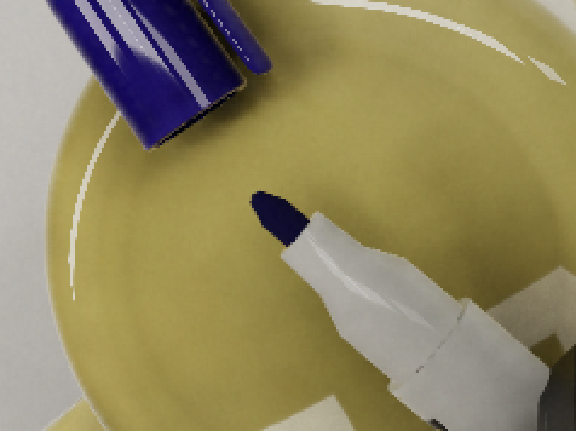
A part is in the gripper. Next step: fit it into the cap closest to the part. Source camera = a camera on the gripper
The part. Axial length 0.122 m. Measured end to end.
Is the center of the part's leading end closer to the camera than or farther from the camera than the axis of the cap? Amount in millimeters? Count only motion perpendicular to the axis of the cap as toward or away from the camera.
Hard to tell from this view: somewhere between 16.0 mm closer and 13.0 mm farther. I'd look again from closer, or from another side.
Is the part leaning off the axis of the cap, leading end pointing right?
No
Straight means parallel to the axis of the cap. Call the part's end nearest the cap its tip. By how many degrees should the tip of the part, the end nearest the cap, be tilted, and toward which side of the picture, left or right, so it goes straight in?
15° to the right
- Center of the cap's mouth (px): (197, 117)
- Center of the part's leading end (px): (251, 194)
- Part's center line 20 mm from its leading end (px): (375, 299)
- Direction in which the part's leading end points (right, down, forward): [-0.76, -0.65, -0.06]
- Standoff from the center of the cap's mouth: 11.8 mm
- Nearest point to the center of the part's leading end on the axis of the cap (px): (250, 193)
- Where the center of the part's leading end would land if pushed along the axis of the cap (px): (196, 114)
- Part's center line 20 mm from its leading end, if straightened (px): (345, 327)
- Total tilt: 15 degrees
